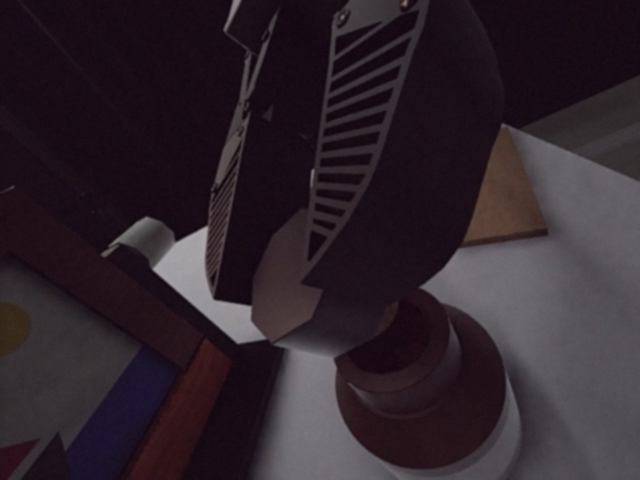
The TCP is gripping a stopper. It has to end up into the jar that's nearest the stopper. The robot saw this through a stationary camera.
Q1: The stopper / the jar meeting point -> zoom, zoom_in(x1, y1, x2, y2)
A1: zoom_in(180, 150, 450, 420)
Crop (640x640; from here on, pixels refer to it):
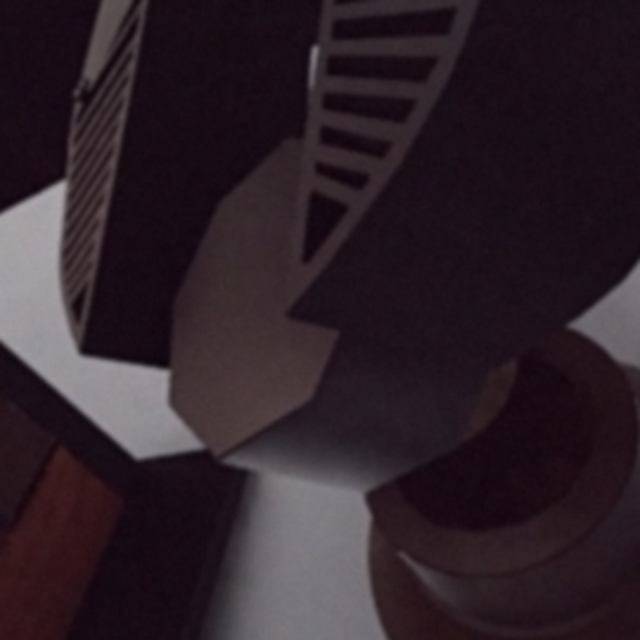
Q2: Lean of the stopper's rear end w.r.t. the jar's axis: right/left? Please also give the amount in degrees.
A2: 23.3 degrees left
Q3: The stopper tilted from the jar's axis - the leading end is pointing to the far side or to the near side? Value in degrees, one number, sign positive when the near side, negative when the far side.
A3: -8.7
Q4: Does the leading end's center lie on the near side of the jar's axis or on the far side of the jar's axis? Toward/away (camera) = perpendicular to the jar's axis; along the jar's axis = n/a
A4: Far side
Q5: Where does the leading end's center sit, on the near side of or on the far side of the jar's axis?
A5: Far side
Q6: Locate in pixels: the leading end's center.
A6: (450, 361)
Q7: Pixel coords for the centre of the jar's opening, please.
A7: (485, 426)
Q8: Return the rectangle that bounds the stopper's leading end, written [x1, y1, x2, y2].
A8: [388, 281, 523, 450]
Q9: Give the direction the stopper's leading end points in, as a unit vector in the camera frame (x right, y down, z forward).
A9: [0.74, 0.39, 0.55]
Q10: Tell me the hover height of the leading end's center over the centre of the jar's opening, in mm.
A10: 7.5
